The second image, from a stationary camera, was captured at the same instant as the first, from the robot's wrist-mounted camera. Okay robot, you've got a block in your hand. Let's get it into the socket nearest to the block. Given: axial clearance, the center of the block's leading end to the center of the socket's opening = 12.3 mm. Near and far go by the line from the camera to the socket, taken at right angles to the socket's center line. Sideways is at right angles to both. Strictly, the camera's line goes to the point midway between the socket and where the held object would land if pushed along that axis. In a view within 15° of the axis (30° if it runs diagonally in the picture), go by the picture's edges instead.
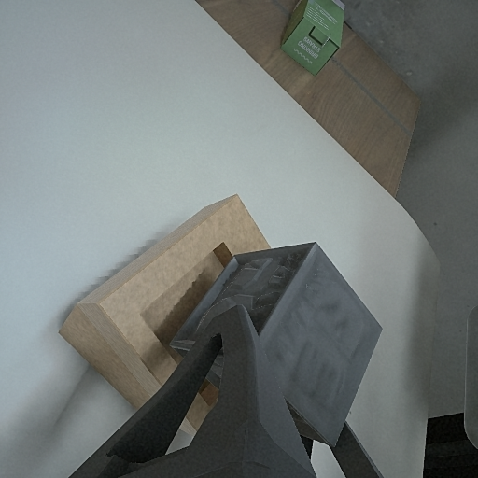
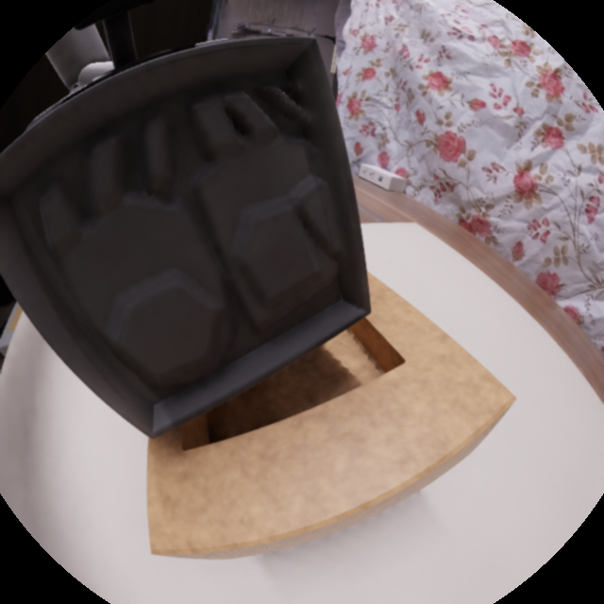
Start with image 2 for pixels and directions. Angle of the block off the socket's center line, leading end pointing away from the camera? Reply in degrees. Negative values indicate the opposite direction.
1
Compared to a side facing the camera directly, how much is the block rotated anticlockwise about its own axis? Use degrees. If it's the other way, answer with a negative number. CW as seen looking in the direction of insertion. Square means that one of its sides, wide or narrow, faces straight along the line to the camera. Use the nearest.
-1
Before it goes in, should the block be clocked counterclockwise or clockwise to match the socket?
clockwise
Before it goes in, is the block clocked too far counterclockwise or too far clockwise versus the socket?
counterclockwise
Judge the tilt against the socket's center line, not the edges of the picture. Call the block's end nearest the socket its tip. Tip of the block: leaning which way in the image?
Right
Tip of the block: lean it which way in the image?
Left
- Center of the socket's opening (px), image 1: [216, 320]
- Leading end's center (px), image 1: [239, 332]
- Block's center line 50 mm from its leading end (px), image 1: [318, 340]
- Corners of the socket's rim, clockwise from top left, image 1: [138, 313], [223, 241], [278, 325], [209, 407]
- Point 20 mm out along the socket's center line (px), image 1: [239, 321]
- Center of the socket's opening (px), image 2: [266, 337]
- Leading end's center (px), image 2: [227, 316]
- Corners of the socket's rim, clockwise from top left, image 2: [187, 319], [318, 269], [406, 361], [182, 451]
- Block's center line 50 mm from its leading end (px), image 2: [147, 134]
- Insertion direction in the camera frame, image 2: [0.22, 0.80, 0.56]
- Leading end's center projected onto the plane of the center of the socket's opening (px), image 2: [244, 347]
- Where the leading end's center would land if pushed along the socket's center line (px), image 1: [225, 331]
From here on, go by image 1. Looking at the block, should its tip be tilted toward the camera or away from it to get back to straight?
away
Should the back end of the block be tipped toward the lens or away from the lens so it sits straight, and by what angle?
Toward the lens, 2°
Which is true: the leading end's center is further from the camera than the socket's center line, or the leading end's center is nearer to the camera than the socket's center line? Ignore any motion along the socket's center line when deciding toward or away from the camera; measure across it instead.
Further
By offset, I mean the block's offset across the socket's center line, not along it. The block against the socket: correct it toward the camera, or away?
toward the camera
